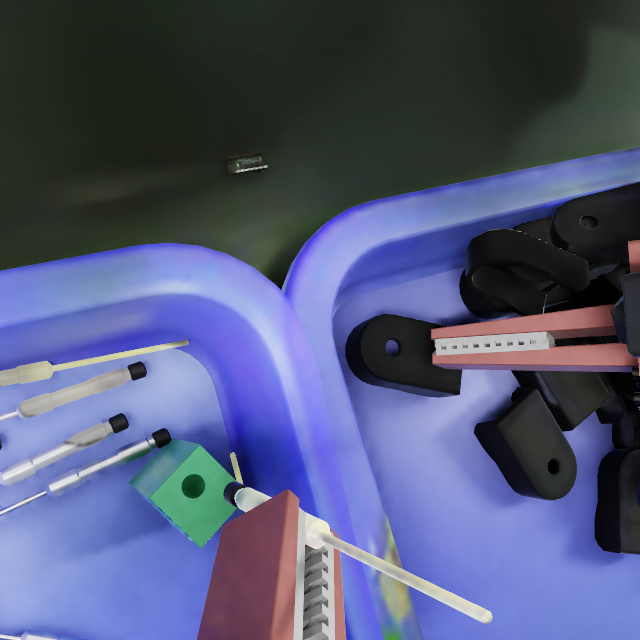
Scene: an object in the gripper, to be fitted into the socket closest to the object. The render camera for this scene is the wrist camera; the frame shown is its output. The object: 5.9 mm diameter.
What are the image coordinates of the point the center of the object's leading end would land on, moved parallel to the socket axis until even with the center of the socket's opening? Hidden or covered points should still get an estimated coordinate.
(208, 482)
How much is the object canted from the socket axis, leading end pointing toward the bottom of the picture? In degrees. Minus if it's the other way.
-6
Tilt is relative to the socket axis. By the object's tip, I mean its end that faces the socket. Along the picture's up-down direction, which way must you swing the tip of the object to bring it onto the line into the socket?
Downward
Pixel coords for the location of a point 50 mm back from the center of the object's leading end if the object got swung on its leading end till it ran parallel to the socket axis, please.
(302, 521)
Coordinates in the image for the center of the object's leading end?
(232, 492)
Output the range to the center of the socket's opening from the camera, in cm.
21.0 cm
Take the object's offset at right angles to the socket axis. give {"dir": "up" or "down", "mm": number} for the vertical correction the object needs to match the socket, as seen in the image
{"dir": "down", "mm": 1.0}
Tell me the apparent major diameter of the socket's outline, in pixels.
25 px
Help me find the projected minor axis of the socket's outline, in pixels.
23 px
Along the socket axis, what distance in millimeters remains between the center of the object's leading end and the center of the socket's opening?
Hard to tell when looking along the axis: roughly 18 to 40 mm. A side view would settle it.
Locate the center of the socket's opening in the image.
(193, 486)
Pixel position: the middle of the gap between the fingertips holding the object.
(280, 534)
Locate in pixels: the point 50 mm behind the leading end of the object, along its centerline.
(341, 545)
